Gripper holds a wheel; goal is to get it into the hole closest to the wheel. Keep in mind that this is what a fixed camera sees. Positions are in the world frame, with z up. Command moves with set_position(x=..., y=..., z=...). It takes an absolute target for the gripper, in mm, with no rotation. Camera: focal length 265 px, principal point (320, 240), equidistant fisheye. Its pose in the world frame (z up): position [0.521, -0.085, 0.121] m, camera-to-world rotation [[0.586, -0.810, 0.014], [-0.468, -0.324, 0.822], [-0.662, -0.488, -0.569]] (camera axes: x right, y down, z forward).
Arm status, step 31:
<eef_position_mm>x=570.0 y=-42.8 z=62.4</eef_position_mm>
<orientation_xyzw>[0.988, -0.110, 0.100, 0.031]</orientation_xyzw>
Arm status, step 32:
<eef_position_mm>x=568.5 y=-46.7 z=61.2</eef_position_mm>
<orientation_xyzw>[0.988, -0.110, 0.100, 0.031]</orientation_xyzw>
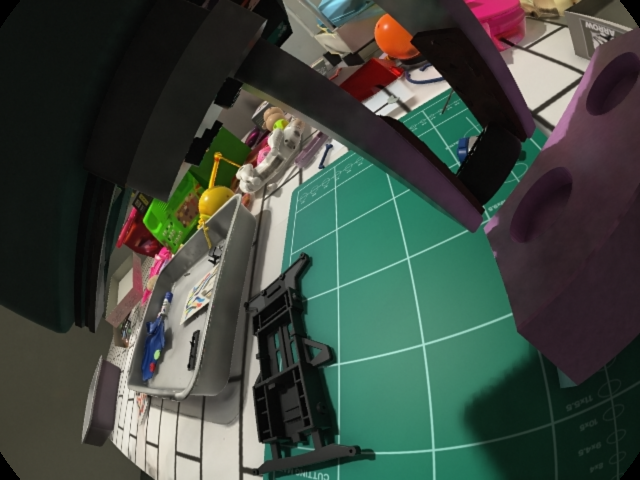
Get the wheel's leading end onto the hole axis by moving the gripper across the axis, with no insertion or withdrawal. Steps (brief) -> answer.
Now at x=568.5 y=-46.7 z=61.2
Move by x=-2.7 y=-4.7 z=4.3
x: 568.5 - 2.7 = 565.8
y: -46.7 - 4.7 = -51.4
z: 61.2 + 4.3 = 65.5
Answer: set_position(x=565.8, y=-51.4, z=65.5)
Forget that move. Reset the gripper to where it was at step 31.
set_position(x=570.0, y=-42.8, z=62.4)
